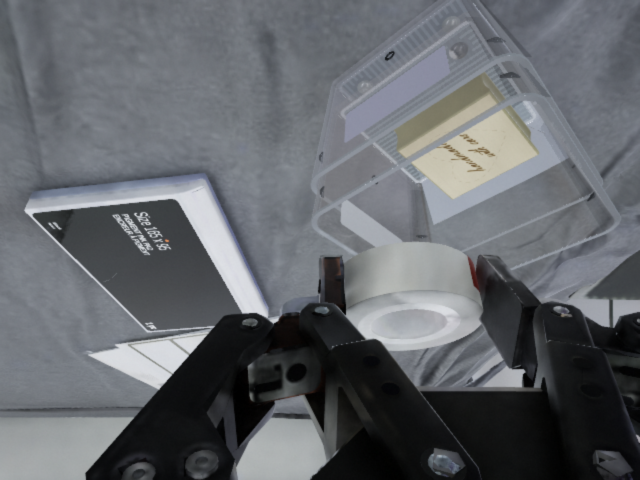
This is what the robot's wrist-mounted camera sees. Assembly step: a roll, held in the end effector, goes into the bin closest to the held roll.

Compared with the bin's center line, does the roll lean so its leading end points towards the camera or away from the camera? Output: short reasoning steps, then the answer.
Leading end at [402, 278]
10 mm back along its center line: [405, 302]
If it were straight, that would be at [406, 302]
The difference has a component of 0.4 px away from the camera
At about 1.27 px/mm, that's 0.4 / 1.27 = 0.3 mm
Its rear end leans asin(0.3 / 10) = 2° that way, so its leading end points towards the camera
Answer: towards
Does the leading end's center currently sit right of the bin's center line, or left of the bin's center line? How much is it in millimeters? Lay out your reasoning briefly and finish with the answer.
Leading end at [402, 278], bin at [466, 224]
Gap along the axis ≈ 27.8 mm
Pushed straight in, it lands at [394, 221]
Its miss has a component of 70.3 px left
Scale that way ≈ 2.43 px/mm
Offset = 70.3 / 2.43 = 28.9 mm
Answer: 28.9 mm left
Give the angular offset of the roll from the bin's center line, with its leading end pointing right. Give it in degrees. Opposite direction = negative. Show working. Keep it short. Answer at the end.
Leading end at [402, 278]
10 mm back along its center line: [405, 302]
If it were straight, that would be at [406, 302]
The difference has a component of 0.5 px left
At about 2.7 px/mm, that's 0.5 / 2.7 = 0.2 mm
Its rear end leans asin(0.2 / 10) = 1° that way, so its leading end points right
Answer: 1
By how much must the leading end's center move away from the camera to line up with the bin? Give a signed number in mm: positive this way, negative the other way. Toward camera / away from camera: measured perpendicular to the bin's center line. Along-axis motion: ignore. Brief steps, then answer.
Leading end at [402, 278], bin at [466, 224]
Gap along the axis ≈ 27.8 mm
Pushed straight in, it lands at [394, 221]
Its miss has a component of 16.2 px towards the camera
Scale that way ≈ 1.4 px/mm
Offset = 16.2 / 1.4 = 11.6 mm
Answer: 11.6
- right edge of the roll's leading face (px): [474, 267]
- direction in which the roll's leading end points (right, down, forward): [-0.01, -0.83, 0.55]
